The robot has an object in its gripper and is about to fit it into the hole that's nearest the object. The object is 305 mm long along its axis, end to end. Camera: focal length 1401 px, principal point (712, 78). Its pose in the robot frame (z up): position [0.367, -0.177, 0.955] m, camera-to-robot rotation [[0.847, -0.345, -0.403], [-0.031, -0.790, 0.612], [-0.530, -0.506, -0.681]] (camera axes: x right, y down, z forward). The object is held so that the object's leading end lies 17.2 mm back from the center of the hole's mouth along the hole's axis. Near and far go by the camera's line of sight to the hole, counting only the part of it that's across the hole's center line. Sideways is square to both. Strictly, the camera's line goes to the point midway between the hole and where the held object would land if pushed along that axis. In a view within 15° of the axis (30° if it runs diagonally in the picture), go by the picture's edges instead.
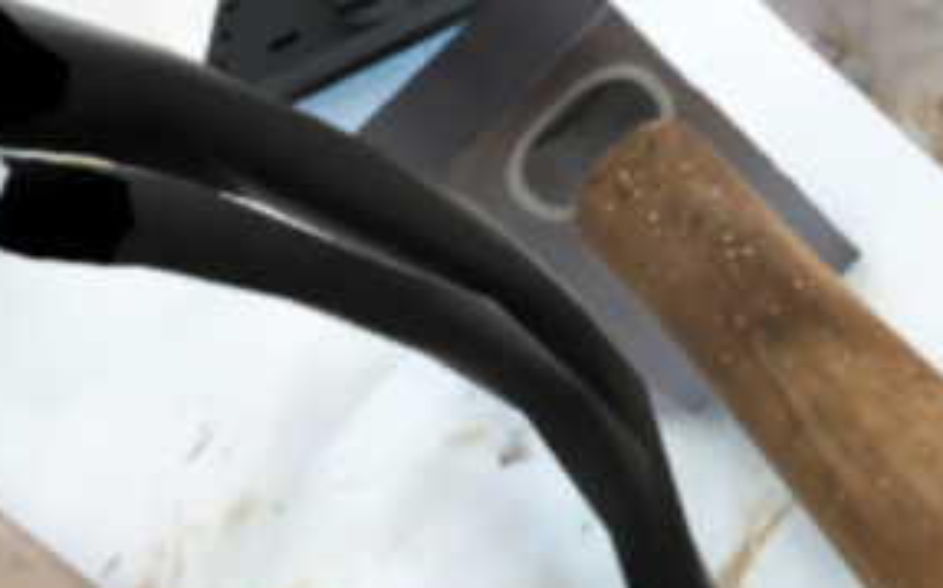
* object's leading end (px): (630, 179)
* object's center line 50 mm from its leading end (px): (751, 310)
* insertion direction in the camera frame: [-0.47, -0.49, 0.73]
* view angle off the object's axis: 36°
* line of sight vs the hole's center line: 42°
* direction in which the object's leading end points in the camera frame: [-0.45, -0.38, 0.81]
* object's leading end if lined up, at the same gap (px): (628, 190)
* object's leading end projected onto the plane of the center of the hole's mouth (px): (594, 133)

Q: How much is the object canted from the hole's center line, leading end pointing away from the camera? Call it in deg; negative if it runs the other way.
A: 8

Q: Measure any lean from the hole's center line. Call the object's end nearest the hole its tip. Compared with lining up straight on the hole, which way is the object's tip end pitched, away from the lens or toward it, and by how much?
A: Away from the lens, 8°

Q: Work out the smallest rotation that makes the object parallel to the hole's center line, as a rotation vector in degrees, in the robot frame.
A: [6, 4, -4]

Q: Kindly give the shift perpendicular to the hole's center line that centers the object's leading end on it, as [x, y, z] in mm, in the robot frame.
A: [-1.6, -1.0, -1.5]

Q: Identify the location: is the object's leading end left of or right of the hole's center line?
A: right

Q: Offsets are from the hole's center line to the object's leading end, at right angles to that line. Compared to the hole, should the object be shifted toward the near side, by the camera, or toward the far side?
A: Toward the far side, 1.8 mm.

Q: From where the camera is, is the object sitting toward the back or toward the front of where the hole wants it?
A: front

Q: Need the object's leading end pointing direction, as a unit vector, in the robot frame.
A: [-0.58, 0.81, -0.13]
